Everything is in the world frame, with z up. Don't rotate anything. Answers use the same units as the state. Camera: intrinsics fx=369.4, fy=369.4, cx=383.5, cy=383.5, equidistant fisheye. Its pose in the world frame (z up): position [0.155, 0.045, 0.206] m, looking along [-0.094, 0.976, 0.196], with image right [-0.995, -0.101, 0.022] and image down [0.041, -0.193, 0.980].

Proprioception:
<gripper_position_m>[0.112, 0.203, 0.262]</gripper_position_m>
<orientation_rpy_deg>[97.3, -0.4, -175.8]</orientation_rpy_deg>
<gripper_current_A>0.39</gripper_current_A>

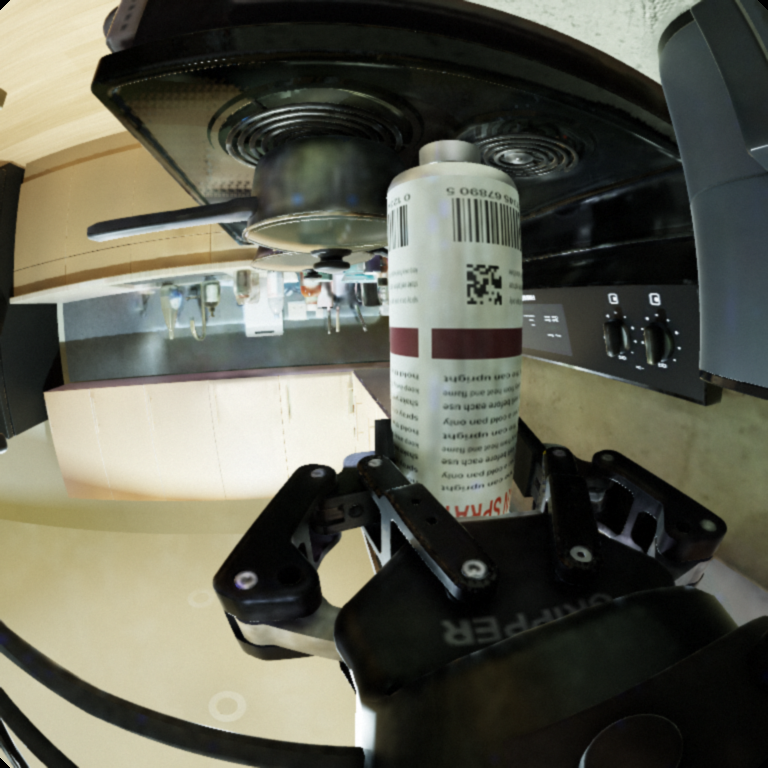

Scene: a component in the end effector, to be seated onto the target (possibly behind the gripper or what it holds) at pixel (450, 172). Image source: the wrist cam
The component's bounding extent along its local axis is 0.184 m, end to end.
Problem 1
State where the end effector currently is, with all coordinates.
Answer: [0.112, 0.203, 0.262]
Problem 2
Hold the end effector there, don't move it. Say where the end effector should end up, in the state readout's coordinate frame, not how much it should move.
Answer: [0.112, 0.203, 0.262]
